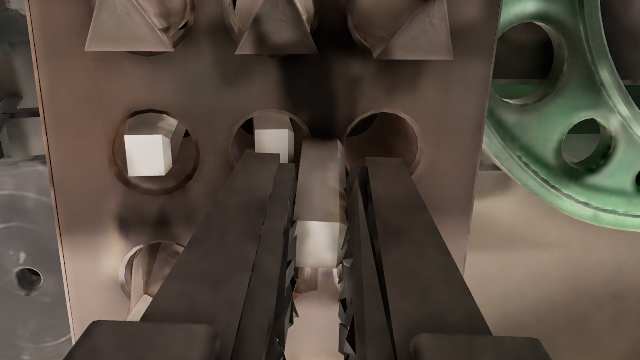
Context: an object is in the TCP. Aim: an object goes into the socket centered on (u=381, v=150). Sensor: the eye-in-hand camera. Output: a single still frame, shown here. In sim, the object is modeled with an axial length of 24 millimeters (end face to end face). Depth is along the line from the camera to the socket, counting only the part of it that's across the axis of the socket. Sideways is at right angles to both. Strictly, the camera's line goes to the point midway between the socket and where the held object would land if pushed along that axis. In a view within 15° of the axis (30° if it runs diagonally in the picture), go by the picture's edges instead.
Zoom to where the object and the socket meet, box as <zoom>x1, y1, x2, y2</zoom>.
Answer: <zoom>190, 0, 520, 330</zoom>
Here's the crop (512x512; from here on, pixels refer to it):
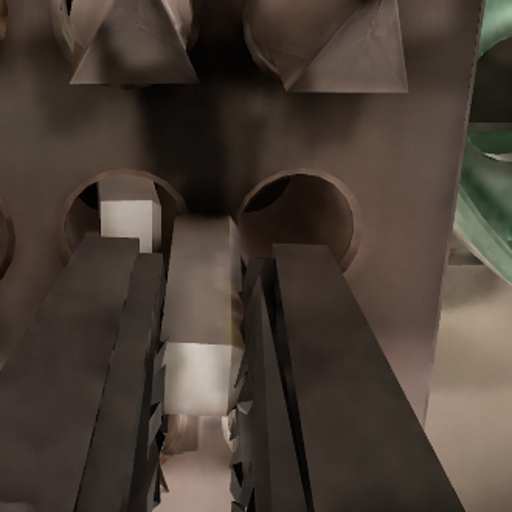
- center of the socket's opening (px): x=297, y=233
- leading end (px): x=206, y=242
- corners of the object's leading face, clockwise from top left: x=175, y=211, x=239, y=214, x=235, y=272, x=173, y=269
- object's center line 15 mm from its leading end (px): x=203, y=320
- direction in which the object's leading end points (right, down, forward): [0.02, -0.45, 0.89]
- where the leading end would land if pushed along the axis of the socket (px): x=203, y=235
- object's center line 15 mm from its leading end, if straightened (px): x=231, y=300
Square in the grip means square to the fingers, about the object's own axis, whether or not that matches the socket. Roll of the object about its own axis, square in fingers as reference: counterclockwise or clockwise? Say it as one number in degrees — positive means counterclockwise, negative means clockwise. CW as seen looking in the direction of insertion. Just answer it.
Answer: -0.7
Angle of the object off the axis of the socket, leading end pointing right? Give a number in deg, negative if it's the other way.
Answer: 10.7
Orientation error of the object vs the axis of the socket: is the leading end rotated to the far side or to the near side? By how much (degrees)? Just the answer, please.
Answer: 1.1° to the near side
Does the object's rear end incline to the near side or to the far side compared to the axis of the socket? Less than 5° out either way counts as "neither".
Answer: neither
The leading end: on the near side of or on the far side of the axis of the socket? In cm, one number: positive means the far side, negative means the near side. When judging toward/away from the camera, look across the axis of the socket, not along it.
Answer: -0.5
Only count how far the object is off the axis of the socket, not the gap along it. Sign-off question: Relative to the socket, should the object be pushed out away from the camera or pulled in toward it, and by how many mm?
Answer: Out away from the camera, 5 mm
